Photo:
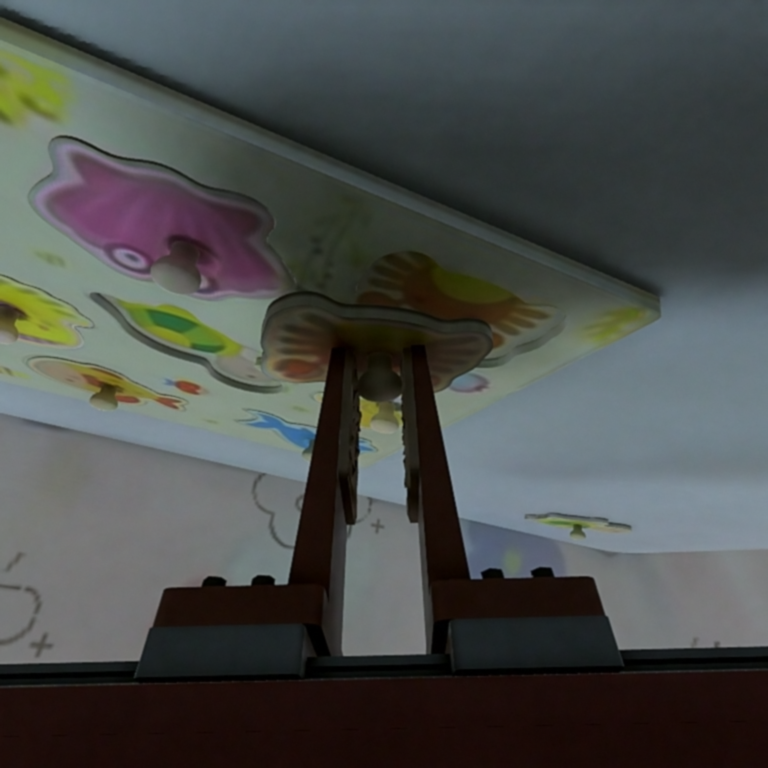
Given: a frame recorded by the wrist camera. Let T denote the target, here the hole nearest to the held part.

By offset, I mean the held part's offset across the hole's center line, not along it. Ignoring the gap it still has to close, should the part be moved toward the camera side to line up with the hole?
No
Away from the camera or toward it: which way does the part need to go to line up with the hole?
away
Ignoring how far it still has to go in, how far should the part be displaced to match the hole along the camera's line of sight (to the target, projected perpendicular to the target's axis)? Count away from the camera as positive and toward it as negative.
+4 mm
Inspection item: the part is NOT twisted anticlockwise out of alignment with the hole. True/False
False
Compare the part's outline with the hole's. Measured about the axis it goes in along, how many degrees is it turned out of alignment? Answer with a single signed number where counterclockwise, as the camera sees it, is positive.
+6 degrees
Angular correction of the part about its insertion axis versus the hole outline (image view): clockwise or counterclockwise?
clockwise
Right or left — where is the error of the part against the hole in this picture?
Left
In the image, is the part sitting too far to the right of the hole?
No
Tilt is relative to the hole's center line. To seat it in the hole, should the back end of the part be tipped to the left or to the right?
left
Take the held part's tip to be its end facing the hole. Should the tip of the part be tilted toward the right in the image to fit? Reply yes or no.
yes
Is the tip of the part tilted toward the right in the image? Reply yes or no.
no
